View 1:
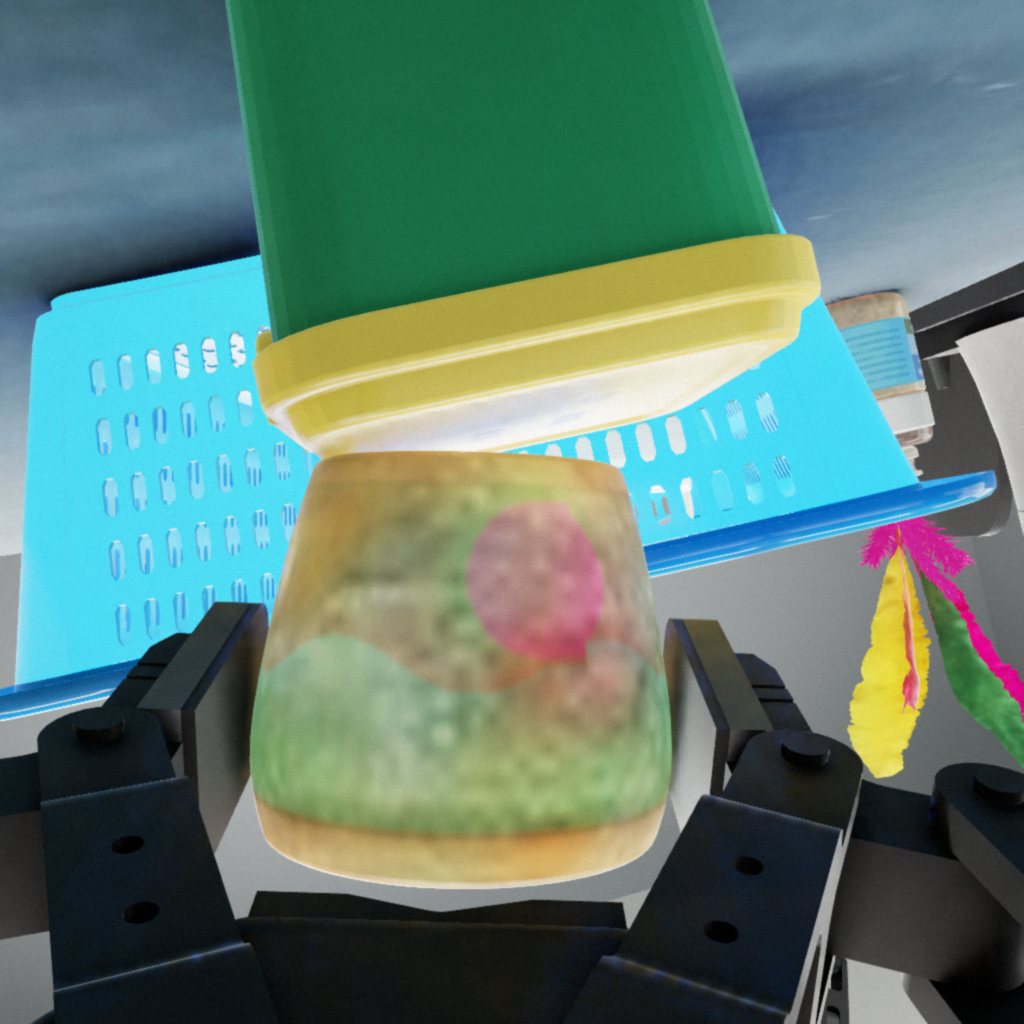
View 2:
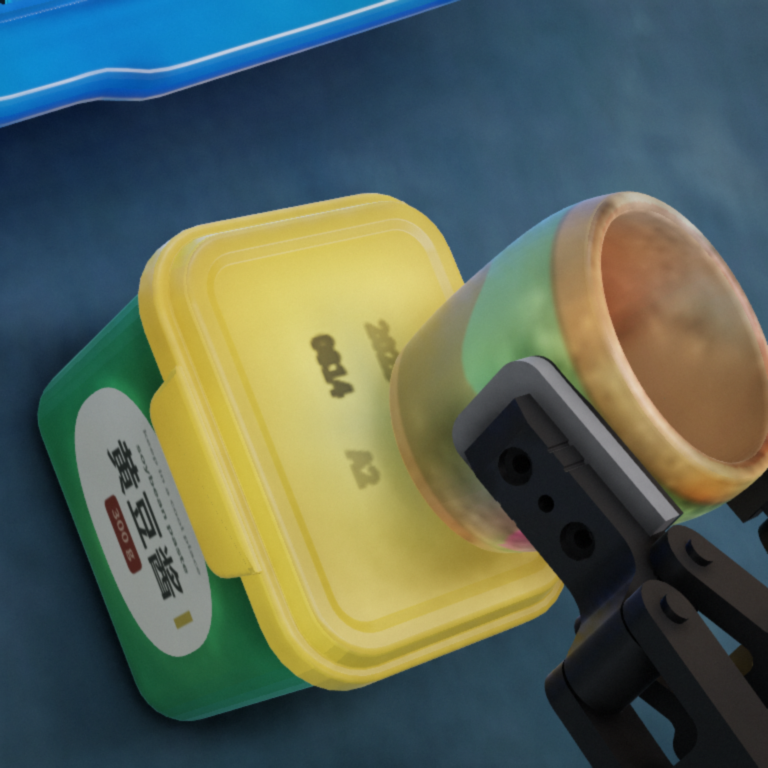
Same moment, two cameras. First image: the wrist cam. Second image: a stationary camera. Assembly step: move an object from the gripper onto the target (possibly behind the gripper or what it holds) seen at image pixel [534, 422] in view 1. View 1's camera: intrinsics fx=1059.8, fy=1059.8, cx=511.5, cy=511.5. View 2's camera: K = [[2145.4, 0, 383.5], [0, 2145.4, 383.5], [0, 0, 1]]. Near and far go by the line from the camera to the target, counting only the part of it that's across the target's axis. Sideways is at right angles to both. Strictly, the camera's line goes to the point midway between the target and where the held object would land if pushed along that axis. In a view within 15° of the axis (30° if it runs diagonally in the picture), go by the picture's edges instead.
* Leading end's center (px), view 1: [469, 464]
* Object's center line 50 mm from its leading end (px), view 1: [461, 809]
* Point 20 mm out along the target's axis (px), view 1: [561, 547]
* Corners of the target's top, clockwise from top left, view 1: [284, 437], [833, 322], [678, 414], [349, 485]
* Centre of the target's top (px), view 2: [385, 415]
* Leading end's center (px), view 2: [466, 444]
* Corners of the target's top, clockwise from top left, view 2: [164, 240], [428, 189], [590, 576], [335, 674]
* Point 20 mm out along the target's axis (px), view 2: [447, 378]
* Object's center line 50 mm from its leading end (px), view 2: [677, 339]
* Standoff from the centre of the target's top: 5.0 mm
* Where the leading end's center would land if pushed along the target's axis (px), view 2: [450, 452]
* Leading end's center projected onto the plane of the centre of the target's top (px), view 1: [462, 430]

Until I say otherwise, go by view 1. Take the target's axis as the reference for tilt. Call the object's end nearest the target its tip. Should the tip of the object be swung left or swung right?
It should be swung left.

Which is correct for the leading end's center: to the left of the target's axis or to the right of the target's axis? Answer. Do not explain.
Left

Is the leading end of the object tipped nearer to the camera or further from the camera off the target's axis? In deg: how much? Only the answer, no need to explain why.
Further, 1°

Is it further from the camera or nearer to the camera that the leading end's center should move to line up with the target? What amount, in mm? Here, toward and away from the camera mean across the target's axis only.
Further, 11.3 mm

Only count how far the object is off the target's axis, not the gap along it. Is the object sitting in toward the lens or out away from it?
in
